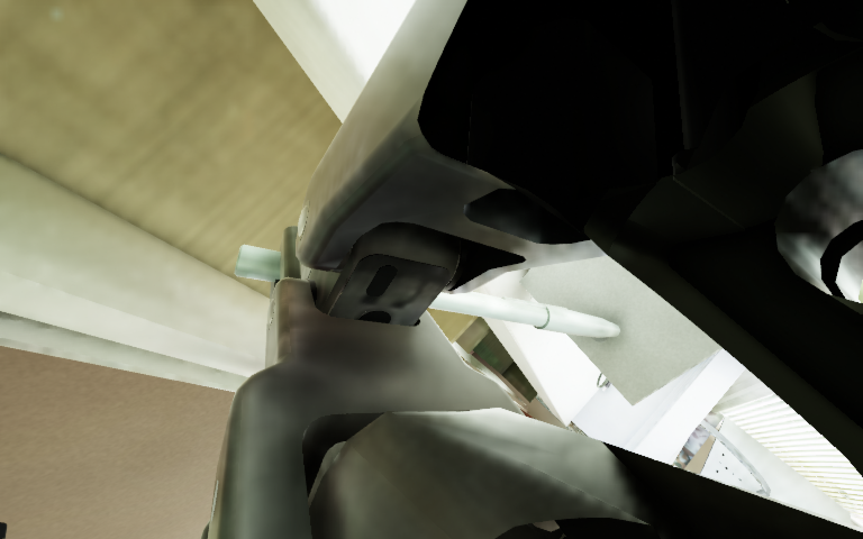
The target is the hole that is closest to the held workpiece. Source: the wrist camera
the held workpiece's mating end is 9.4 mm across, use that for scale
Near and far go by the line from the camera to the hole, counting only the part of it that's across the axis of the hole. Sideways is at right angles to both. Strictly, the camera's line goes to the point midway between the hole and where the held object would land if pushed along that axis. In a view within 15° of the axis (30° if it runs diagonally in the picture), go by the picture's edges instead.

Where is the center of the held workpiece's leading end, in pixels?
[613, 330]
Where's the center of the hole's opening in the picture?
[599, 331]
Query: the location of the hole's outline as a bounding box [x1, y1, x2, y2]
[588, 321, 610, 342]
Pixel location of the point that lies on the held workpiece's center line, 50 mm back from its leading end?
[540, 316]
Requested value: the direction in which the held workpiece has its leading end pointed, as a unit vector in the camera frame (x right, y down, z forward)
[0.86, 0.20, 0.47]
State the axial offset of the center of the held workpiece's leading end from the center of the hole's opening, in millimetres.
2 mm
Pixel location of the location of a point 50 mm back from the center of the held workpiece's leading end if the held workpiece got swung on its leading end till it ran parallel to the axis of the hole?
[573, 350]
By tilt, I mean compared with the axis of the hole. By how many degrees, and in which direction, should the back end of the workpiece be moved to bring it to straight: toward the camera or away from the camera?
7°, toward the camera
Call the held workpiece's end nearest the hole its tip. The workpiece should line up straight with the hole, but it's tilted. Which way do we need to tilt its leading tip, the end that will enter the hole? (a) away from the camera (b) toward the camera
a
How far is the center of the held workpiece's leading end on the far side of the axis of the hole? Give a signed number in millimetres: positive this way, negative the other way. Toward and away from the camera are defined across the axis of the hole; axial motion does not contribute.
-7
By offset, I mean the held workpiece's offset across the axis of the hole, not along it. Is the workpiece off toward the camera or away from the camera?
toward the camera
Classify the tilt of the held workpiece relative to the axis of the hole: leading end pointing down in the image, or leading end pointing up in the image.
Down
